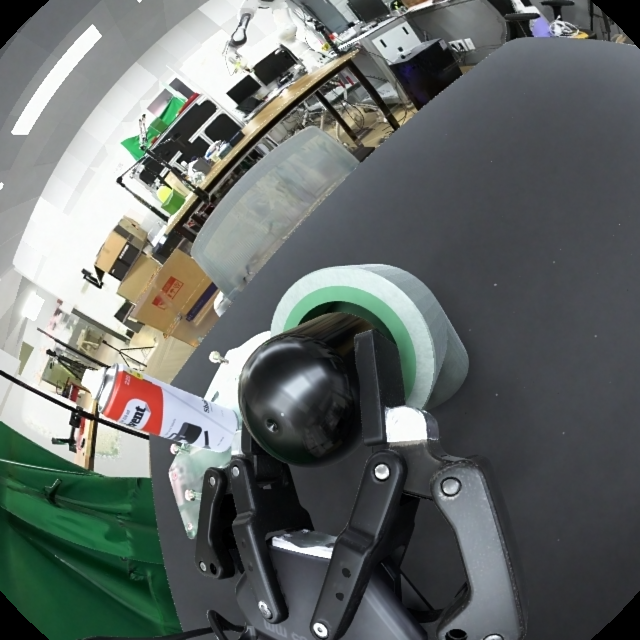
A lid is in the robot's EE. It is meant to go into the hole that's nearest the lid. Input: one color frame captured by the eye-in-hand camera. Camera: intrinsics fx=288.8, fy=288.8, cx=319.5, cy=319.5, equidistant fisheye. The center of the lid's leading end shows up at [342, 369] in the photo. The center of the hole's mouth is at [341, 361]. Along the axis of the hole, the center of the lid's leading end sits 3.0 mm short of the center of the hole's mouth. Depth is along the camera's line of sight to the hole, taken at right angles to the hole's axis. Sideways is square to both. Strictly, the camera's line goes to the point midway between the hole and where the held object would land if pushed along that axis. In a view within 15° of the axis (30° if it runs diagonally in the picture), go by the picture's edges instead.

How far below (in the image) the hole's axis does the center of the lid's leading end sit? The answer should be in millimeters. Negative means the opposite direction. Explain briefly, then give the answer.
Leading end at [342, 369], hole at [341, 361]
Gap along the axis ≈ 3.0 mm
Pushed straight in, it lands at [345, 367]
Its miss has a component of 6.8 px down in the image
Scale that way ≈ 2.11 px/mm
Offset = 6.8 / 2.11 = 3.2 mm
Final answer: 3.2
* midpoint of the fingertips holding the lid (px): [312, 353]
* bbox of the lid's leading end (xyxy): [294, 312, 399, 419]
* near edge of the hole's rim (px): [386, 326]
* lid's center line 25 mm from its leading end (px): [315, 391]
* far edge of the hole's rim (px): [305, 388]
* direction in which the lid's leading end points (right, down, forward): [0.49, -0.20, 0.85]
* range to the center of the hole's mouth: 13.7 cm
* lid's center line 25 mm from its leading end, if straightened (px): [314, 390]
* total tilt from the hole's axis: 1°
